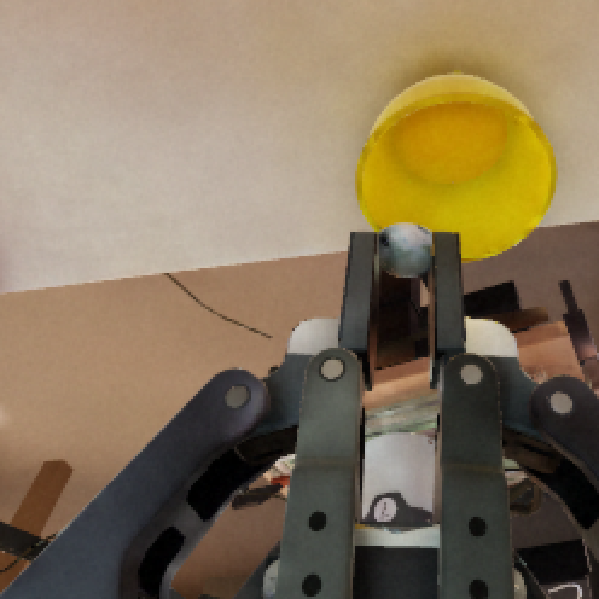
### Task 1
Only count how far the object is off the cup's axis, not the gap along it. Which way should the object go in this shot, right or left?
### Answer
It should go right.
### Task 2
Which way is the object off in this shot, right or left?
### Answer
It's off to the left.
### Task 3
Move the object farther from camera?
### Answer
No
